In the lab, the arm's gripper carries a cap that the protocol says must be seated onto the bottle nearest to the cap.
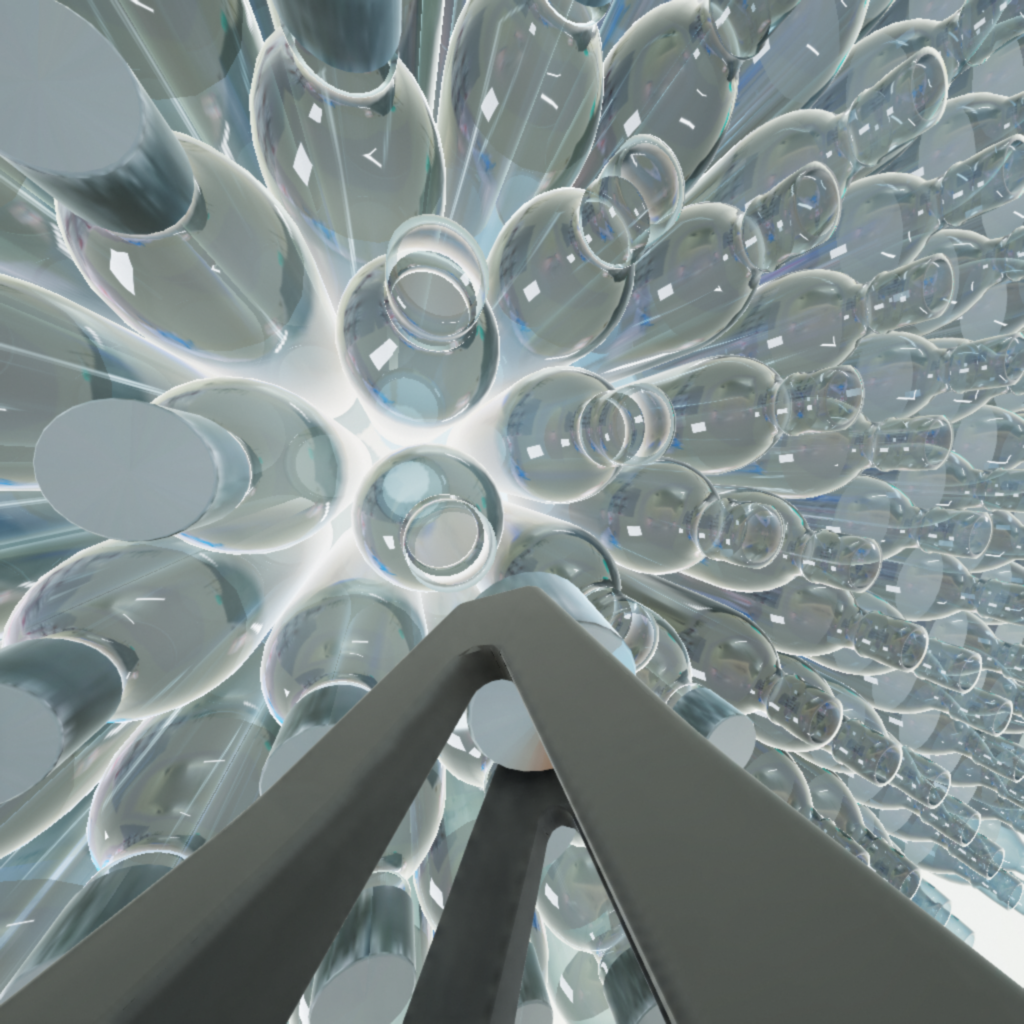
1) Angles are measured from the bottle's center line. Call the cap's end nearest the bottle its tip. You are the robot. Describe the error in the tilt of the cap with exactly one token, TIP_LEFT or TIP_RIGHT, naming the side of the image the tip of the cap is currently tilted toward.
TIP_RIGHT
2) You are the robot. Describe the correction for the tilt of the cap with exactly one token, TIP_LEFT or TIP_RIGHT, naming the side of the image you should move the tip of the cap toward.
TIP_LEFT
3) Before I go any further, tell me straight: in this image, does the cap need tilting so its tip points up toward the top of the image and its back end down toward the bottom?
No
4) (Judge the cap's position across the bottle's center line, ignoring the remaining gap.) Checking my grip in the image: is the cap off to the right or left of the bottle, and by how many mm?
Right, 10 mm
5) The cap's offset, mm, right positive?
10 mm
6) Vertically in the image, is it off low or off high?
Low
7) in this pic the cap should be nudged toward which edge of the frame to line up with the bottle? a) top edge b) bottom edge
a
